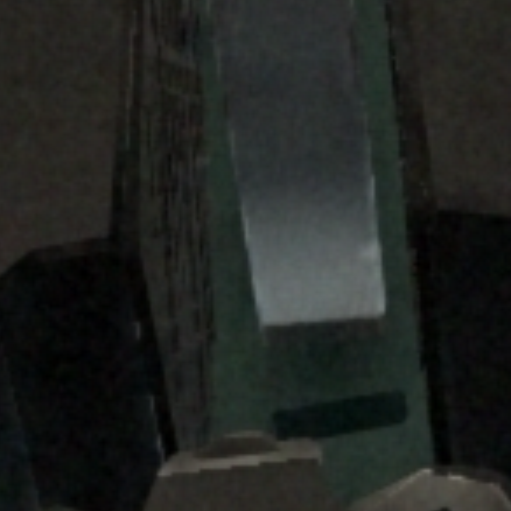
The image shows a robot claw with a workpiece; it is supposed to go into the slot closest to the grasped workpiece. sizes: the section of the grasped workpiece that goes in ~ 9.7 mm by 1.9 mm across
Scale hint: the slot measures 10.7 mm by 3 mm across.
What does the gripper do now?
Tilt the workpiece's back end 4° toward the viewer, pivoting on its leading end. Roll it 5° anticlockwise, as seen from its back end. Shift the workpiece 6.5 mm toward the viewer. Then guide it straight in.

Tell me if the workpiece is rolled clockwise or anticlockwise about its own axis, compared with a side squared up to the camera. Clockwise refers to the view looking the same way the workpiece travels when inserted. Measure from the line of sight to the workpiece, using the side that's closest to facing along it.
clockwise

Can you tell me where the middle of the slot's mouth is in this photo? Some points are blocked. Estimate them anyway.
[337, 418]

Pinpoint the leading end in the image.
[326, 335]

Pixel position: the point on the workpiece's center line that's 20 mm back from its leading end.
[301, 161]

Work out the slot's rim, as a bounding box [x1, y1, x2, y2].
[266, 389, 407, 446]

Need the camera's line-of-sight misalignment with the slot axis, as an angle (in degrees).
32

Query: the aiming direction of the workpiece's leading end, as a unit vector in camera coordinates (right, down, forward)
[0.05, 0.80, 0.60]

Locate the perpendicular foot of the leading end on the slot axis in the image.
[335, 409]

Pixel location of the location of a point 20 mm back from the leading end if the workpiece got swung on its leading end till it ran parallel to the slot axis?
[299, 176]

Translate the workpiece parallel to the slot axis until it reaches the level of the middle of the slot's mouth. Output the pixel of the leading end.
[327, 343]
